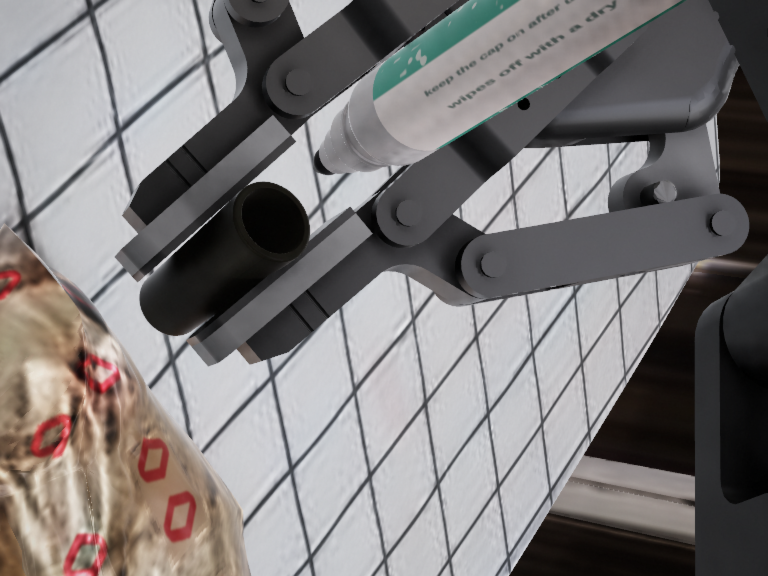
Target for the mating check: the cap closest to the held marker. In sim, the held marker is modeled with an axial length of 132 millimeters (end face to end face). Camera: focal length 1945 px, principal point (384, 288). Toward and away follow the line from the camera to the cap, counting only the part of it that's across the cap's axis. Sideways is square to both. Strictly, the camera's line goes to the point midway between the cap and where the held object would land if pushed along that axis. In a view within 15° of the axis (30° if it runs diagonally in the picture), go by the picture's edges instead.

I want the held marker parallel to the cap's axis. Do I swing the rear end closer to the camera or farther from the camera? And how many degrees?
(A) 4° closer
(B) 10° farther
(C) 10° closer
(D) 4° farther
B

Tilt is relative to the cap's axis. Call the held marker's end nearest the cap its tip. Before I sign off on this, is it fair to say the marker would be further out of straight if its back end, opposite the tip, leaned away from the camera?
No

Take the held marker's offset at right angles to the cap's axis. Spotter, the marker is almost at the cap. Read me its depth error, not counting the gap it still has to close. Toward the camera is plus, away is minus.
+7 mm

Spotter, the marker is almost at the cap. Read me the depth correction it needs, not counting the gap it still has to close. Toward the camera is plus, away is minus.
-7 mm

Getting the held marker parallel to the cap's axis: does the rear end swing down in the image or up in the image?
up
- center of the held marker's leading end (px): (316, 168)
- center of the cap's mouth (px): (273, 220)
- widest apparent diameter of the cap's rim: 71 px
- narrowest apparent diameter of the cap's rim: 56 px
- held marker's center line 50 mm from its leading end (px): (460, 73)
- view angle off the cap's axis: 38°
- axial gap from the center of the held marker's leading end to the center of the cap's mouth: 27 mm
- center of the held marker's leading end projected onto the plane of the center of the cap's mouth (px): (242, 230)
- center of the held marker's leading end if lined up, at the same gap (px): (348, 159)
